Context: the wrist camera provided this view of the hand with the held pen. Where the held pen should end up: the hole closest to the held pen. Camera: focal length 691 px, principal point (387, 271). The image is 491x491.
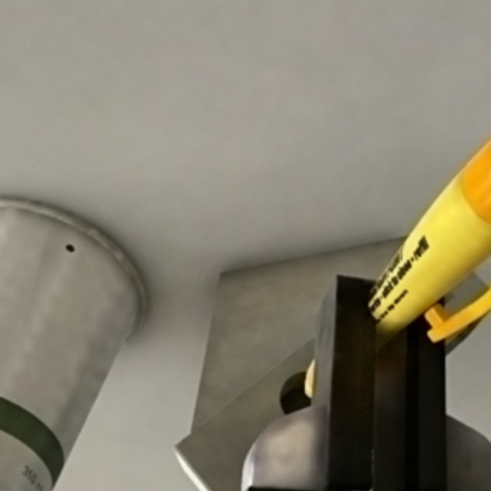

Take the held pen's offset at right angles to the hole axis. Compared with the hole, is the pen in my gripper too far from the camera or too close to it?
It's too far from the camera.

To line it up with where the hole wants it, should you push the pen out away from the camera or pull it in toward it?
Pull in

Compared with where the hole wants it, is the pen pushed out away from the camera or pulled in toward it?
Pushed out

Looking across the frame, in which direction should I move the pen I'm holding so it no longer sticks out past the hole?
To the left.

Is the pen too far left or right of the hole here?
right

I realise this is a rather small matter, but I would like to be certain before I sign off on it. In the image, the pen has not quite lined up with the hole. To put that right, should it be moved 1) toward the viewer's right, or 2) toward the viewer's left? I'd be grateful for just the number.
2

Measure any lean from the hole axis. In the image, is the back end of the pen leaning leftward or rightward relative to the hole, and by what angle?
Rightward, 7°
